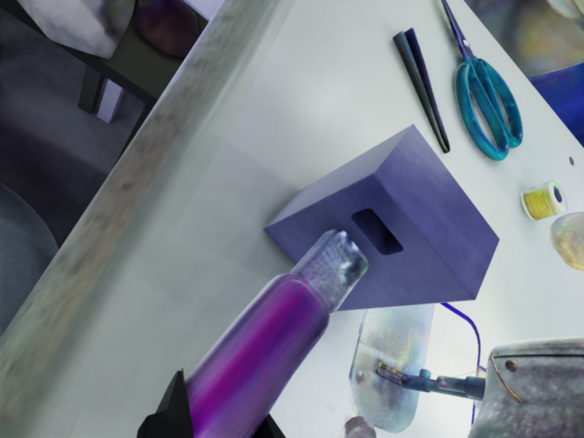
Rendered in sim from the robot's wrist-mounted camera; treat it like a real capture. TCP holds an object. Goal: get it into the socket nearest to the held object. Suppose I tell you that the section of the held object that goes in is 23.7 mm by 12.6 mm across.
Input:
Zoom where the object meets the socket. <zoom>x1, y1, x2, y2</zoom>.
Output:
<zoom>190, 148, 480, 438</zoom>
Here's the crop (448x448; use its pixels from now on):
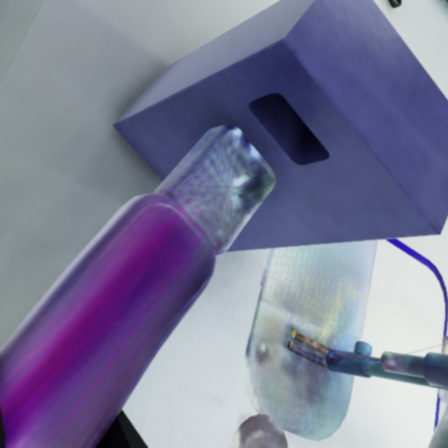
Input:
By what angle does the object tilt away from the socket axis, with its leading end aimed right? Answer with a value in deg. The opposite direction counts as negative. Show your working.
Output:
Leading end at (246, 150)
50 mm back along its center line: (141, 283)
If it were straight, that would be at (148, 285)
The difference has a component of 7.3 px left
At about 4.09 px/mm, that's 7.3 / 4.09 = 1.8 mm
Its rear end leans asin(1.8 / 50) = 2° that way, so its leading end points right
=> 2
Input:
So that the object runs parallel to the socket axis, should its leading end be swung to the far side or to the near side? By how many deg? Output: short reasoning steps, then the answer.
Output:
If it were straight, the object would be seen about 55° from end-on
It's seen about 58° from end-on
Its rear end leans 58 - 55 = 3° to the far side, so its leading end points to the near side
=> far side, 3 deg
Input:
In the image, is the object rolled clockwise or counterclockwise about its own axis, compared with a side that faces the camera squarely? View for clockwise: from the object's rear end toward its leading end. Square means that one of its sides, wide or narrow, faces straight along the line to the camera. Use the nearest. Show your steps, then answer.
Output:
Across its leading end, its midline runs from (223, 123) to (268, 177)
Square to the camera, that would run from (217, 127) to (276, 173)
So it's rolled about 23° clockwise
=> clockwise
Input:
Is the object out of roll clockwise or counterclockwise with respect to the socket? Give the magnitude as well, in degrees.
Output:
clockwise, 1 deg
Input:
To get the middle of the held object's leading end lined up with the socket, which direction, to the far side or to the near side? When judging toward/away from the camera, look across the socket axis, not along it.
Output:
near side
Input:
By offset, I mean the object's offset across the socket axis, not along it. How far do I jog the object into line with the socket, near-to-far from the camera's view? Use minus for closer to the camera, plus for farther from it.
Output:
-8.9 mm
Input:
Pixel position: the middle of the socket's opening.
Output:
(288, 130)
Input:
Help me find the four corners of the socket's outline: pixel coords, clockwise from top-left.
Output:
(245, 103), (278, 90), (333, 158), (297, 166)
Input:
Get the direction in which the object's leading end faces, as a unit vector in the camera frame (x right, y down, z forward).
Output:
[0.60, -0.63, 0.49]
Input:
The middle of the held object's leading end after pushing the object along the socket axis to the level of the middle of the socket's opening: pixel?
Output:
(258, 133)
